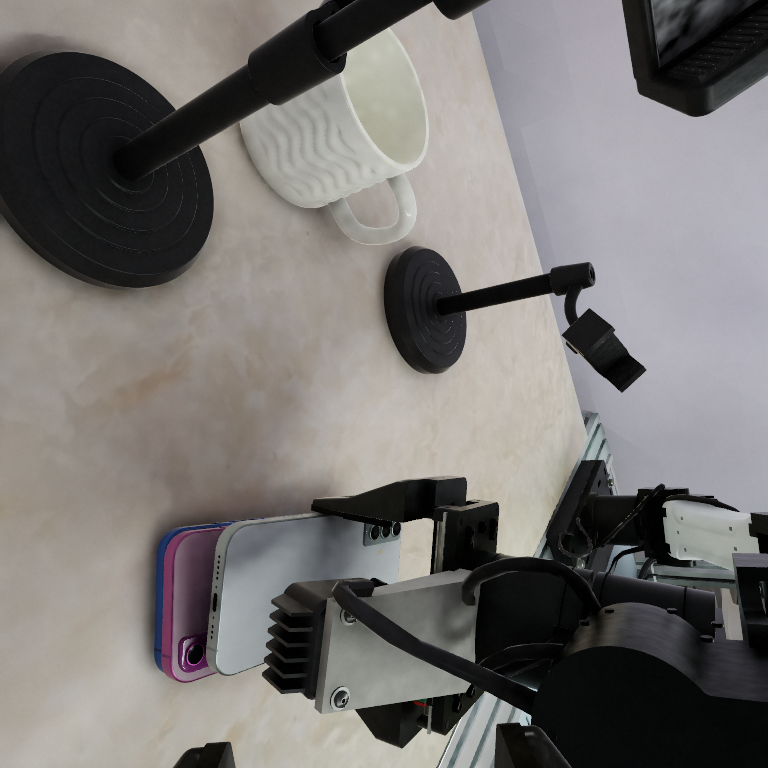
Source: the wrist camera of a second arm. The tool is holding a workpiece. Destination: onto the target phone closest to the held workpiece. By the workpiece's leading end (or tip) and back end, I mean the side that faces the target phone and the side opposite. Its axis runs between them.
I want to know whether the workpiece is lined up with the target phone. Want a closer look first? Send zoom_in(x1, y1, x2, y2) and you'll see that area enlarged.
zoom_in(100, 428, 440, 768)
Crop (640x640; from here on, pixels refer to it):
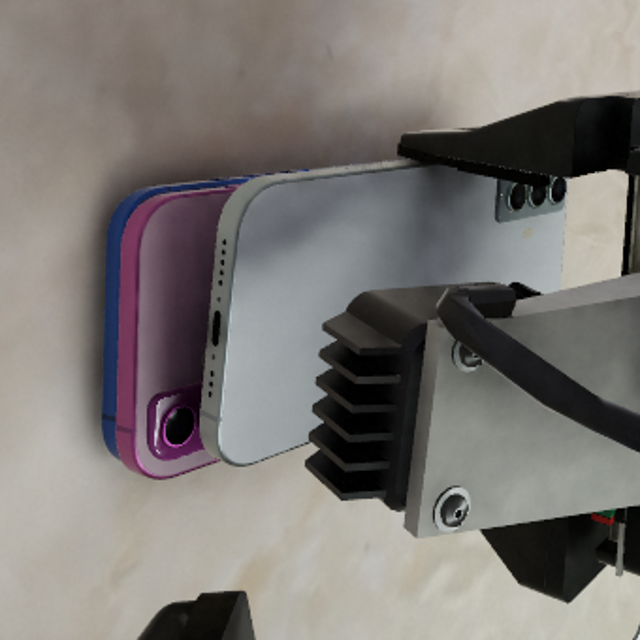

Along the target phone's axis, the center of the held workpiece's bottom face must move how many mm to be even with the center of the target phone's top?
17.4 mm

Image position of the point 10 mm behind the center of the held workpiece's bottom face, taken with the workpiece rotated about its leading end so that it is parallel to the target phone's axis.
(431, 279)

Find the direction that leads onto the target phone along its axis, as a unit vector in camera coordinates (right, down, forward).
[-0.80, 0.11, 0.59]

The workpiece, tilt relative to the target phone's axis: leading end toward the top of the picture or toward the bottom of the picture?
Up

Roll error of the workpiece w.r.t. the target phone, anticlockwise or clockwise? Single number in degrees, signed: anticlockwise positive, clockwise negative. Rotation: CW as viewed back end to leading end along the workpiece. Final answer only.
0.0

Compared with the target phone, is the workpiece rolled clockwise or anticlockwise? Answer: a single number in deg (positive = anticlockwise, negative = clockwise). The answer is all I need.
0.0

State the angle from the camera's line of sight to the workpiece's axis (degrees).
50.2°

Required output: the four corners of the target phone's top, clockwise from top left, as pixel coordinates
(136, 199), (495, 157), (500, 364), (130, 496)

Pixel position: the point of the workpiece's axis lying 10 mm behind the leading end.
(431, 284)

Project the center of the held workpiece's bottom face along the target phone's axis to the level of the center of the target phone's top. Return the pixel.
(365, 272)

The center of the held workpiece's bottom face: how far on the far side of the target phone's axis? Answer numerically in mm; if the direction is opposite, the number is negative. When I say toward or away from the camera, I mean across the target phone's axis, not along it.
6.4

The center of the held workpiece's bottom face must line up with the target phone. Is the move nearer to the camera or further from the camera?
Nearer

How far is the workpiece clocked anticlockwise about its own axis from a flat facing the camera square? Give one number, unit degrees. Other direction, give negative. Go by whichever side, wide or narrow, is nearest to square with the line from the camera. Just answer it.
18.9

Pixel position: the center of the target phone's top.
(347, 295)
